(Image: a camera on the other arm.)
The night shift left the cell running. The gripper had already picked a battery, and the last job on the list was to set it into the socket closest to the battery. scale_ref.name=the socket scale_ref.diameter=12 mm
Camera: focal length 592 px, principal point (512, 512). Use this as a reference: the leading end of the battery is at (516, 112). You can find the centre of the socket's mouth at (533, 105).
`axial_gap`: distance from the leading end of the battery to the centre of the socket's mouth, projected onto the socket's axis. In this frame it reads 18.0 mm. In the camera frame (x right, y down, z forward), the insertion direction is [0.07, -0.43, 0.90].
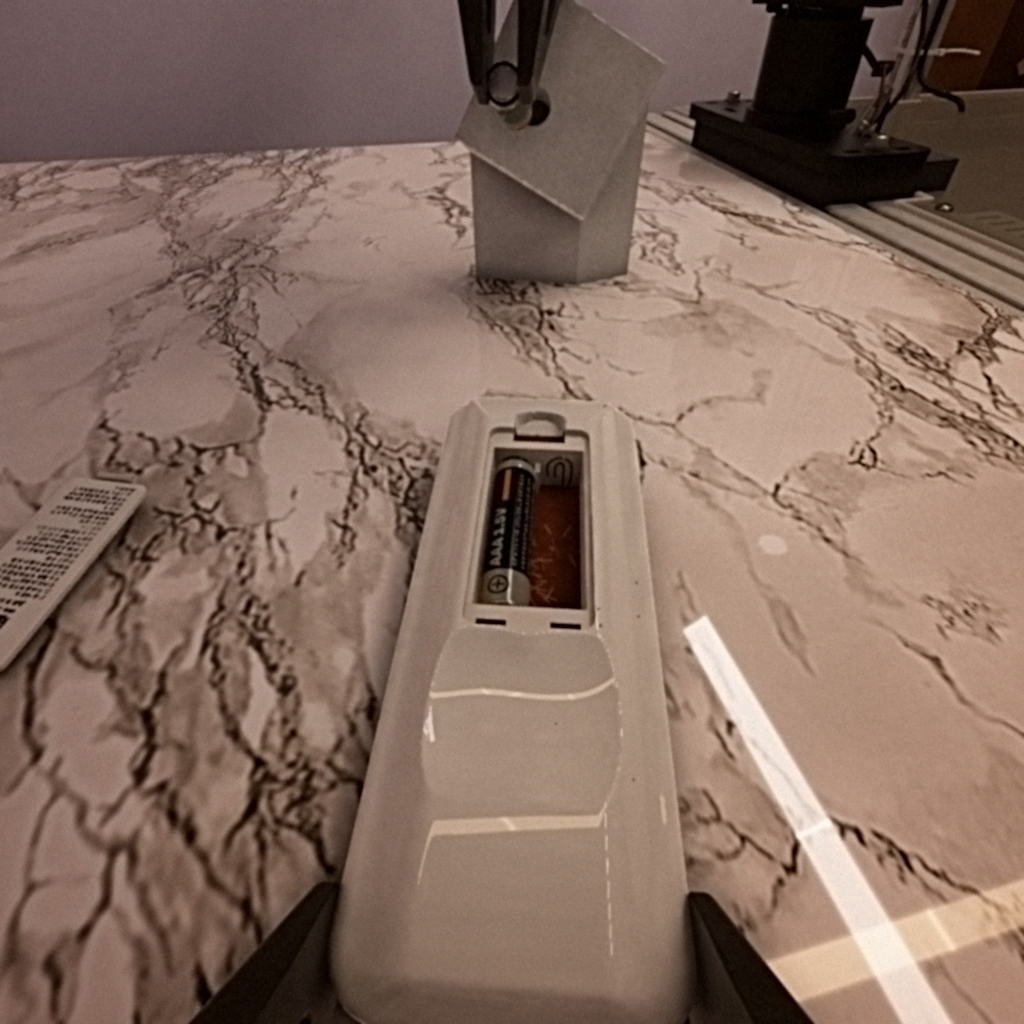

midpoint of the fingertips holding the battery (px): (502, 96)
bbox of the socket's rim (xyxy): [516, 85, 550, 125]
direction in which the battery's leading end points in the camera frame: [0.09, -0.42, 0.90]
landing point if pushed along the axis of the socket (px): (520, 121)
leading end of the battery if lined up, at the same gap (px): (531, 95)

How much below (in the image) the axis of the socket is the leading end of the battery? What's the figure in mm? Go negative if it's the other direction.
4.7

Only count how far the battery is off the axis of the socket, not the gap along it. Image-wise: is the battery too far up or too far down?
Too far down

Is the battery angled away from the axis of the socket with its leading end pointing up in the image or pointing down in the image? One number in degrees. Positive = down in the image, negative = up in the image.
0

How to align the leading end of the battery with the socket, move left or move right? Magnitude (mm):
right, 4.8 mm

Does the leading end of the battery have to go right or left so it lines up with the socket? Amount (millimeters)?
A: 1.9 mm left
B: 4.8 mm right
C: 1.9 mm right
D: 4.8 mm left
B

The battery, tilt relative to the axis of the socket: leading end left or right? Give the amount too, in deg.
right, 1°
